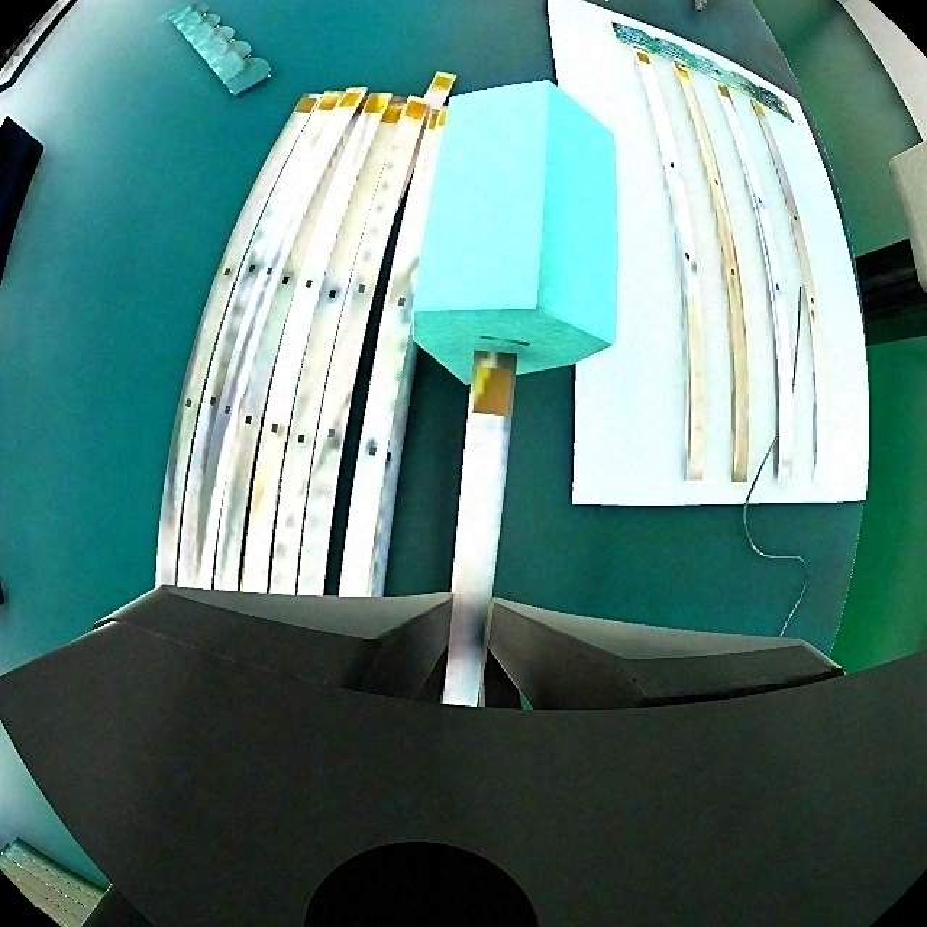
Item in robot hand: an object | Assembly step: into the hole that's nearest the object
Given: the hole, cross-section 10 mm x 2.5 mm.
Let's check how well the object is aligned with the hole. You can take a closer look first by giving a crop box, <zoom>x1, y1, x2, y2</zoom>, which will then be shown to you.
<zoom>410, 300, 570, 460</zoom>
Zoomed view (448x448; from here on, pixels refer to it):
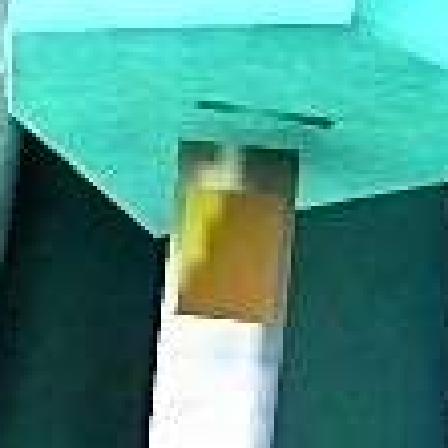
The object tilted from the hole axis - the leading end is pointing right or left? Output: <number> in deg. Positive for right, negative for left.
-1
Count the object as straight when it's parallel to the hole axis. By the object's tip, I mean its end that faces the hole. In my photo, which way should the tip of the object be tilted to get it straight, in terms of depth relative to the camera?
Away from the camera
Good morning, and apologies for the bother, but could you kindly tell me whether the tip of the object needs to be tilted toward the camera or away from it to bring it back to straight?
Away
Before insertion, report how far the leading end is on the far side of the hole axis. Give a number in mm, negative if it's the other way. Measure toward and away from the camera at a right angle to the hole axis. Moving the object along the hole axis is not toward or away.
5.9
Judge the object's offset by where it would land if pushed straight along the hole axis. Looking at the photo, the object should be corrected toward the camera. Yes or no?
Yes
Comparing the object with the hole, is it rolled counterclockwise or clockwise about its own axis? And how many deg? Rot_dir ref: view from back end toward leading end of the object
Counterclockwise, 6 deg
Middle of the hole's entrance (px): x=267, y=113
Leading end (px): x=239, y=146
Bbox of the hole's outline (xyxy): [193, 98, 341, 129]
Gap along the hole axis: 1.1 mm
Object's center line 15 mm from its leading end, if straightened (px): x=217, y=345
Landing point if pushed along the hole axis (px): x=240, y=131
